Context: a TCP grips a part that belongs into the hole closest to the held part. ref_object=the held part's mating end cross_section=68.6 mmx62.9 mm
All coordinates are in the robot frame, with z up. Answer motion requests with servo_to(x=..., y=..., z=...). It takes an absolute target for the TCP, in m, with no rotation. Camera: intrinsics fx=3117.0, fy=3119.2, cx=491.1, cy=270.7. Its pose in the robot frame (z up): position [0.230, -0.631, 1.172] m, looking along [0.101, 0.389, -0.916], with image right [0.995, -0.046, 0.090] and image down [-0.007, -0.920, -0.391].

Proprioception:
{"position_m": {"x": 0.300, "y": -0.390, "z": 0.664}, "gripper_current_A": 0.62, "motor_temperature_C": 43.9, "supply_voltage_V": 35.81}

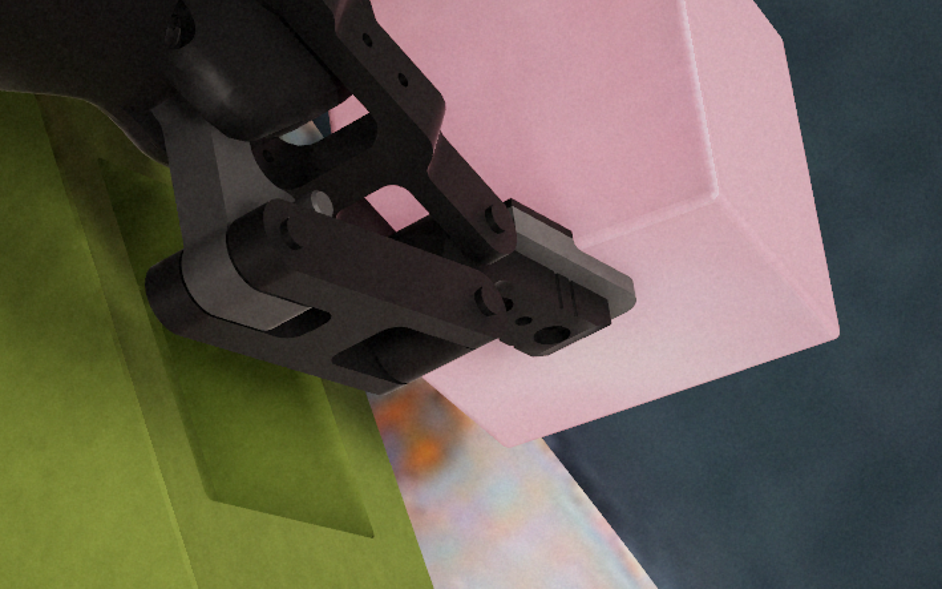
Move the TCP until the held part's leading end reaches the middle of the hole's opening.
servo_to(x=0.268, y=-0.407, z=0.646)
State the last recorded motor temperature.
43.9 C
